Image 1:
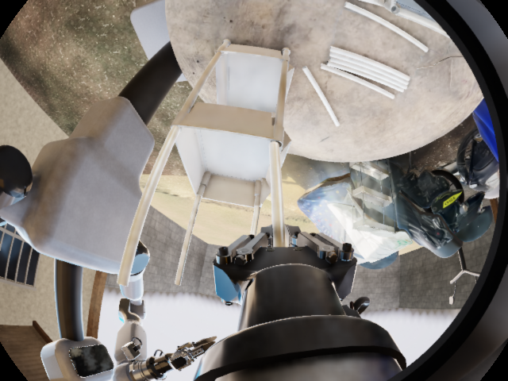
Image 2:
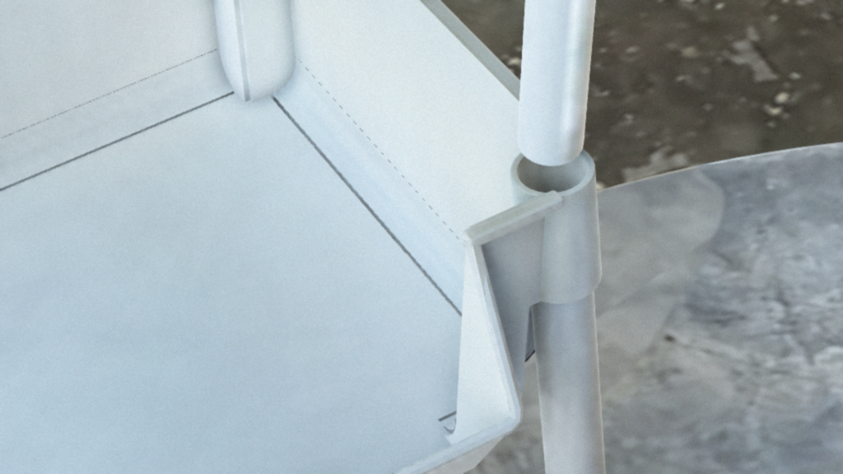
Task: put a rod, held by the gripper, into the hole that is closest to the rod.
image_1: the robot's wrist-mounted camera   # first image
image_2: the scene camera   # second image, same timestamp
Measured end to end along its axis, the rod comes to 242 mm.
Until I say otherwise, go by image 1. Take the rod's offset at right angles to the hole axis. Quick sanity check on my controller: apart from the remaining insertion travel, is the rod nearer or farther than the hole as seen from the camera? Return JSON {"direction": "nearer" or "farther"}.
{"direction": "nearer"}
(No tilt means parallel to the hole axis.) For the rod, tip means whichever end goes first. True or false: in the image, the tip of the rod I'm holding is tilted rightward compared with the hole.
False
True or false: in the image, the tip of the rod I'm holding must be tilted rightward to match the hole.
True
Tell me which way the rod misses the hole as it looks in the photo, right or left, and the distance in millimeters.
Left, 3.8 millimeters
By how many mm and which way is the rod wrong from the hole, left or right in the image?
3.8 mm left
